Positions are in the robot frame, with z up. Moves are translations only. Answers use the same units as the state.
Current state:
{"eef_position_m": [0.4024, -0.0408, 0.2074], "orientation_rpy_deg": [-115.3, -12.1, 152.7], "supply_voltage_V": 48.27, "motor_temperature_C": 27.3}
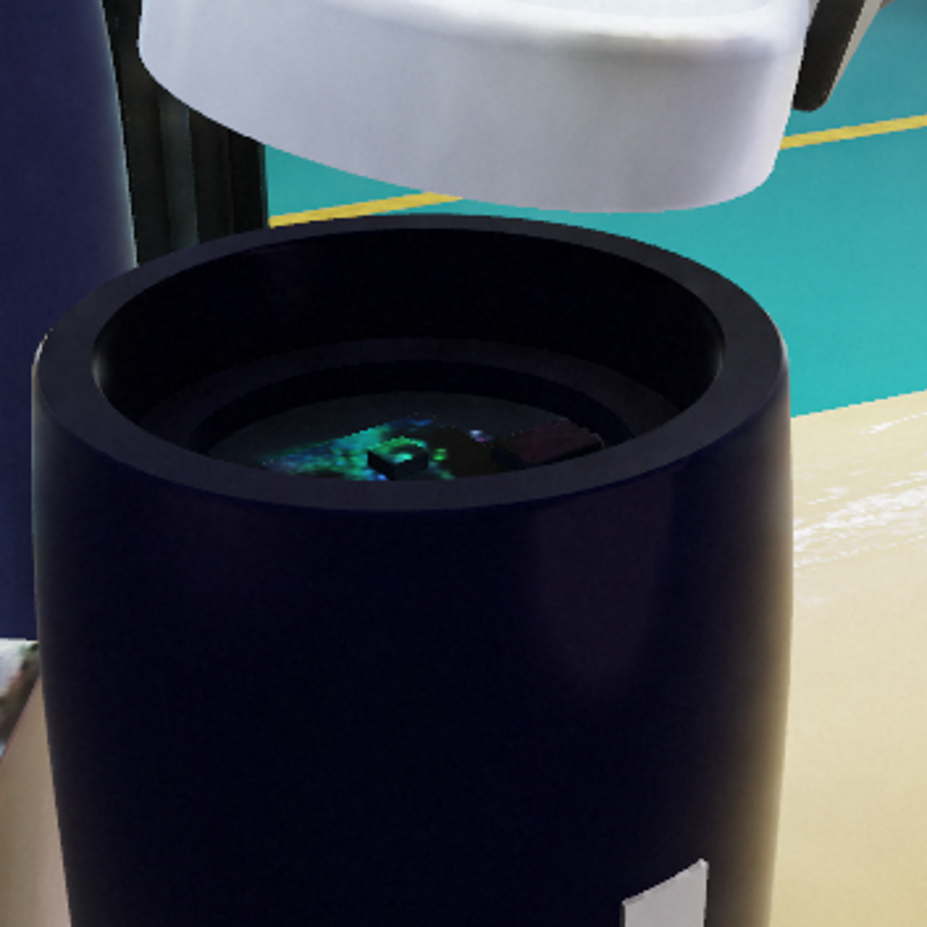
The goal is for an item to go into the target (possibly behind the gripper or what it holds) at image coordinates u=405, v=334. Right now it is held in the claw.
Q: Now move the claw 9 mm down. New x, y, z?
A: [0.4024, -0.0408, 0.1984]
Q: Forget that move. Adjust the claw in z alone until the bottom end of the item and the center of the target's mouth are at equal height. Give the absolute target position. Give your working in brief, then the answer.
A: Now at [0.4024, -0.0408, 0.2074]
Move by [0.0000, 0.0000, -0.0244]
x: 0.4024 + 0.0000 = 0.4024
y: -0.0408 + 0.0000 = -0.0408
z: 0.2074 - 0.0244 = 0.1830
Final answer: [0.4024, -0.0408, 0.1830]
